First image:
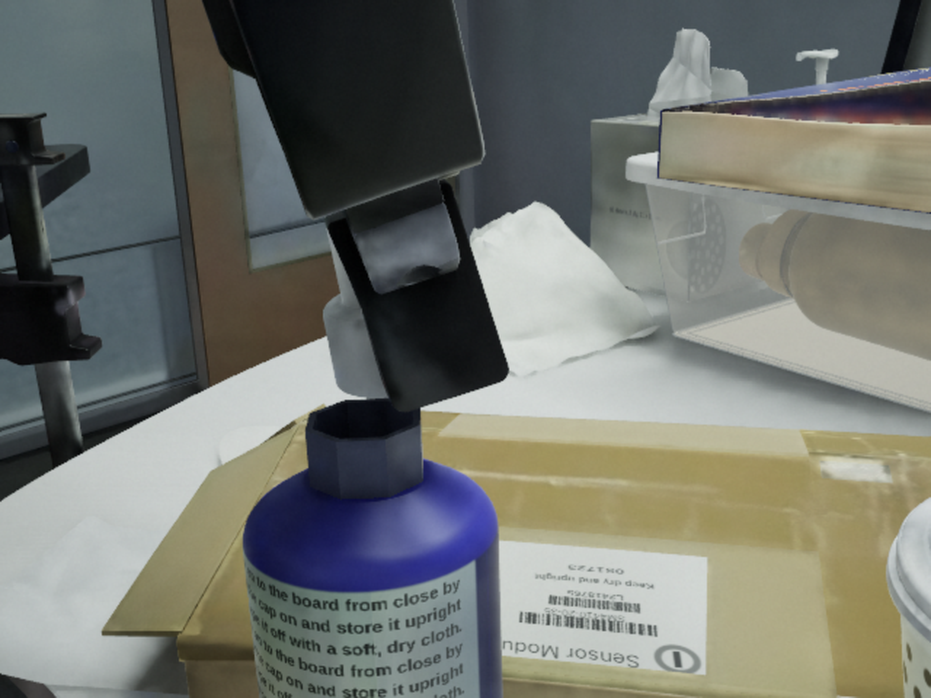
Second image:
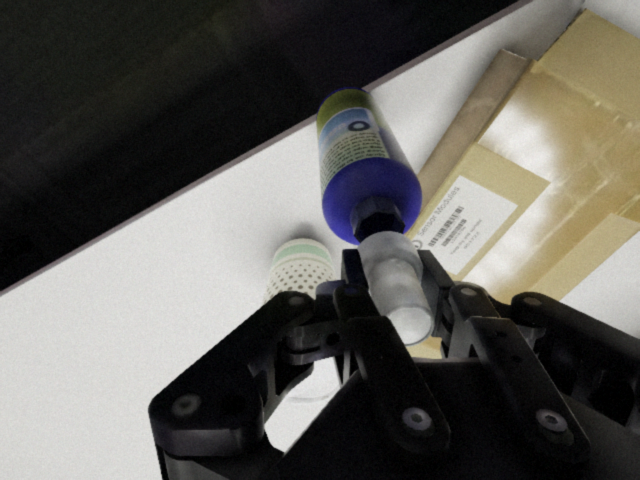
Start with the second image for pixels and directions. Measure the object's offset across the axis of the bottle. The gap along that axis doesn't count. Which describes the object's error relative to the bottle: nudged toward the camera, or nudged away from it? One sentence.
It's nudged away from the camera.

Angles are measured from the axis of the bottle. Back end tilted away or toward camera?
toward

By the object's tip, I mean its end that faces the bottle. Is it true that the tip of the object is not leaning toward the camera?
Yes
